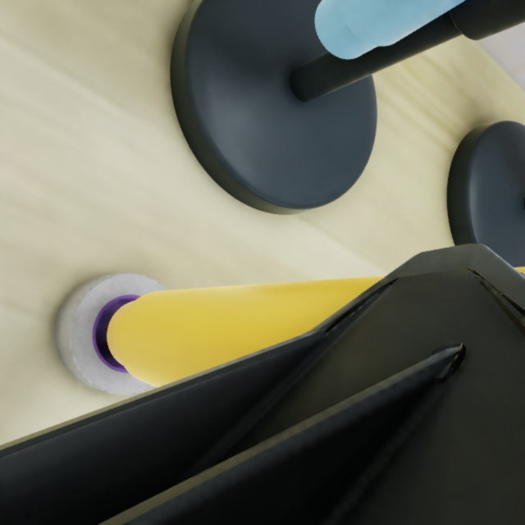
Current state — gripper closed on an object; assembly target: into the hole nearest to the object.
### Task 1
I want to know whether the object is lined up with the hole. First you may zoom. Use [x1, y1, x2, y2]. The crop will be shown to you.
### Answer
[40, 200, 310, 470]
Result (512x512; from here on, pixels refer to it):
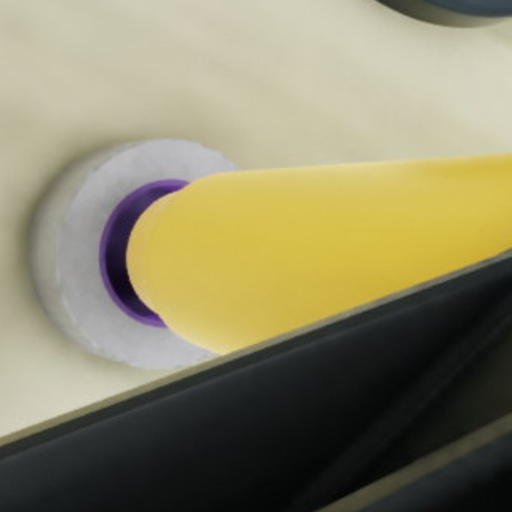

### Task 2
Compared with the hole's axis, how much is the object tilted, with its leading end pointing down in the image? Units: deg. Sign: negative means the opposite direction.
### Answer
-1

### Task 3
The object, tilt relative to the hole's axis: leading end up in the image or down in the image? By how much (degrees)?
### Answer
up, 1 degree

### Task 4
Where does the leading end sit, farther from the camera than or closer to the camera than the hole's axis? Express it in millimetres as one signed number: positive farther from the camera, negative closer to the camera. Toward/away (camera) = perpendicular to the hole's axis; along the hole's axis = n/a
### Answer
-2.2

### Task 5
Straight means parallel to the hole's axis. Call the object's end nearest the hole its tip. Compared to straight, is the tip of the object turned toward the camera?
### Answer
No

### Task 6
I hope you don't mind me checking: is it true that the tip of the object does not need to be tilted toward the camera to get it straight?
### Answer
No

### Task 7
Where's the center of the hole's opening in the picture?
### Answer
[171, 253]

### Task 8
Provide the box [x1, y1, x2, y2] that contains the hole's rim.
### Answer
[104, 185, 232, 321]

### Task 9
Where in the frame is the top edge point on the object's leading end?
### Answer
[197, 189]

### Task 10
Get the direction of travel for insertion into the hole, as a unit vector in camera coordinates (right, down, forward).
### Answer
[-0.58, 0.06, 0.81]

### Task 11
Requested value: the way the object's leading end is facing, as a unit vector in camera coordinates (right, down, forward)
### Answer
[-0.54, 0.05, 0.84]

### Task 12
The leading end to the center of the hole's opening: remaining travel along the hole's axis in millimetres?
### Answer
13.6 mm

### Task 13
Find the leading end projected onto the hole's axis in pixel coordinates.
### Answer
[200, 255]

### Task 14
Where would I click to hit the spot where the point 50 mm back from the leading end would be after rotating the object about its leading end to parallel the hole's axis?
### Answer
[327, 266]

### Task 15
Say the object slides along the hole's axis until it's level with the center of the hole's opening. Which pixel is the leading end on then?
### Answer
[160, 252]
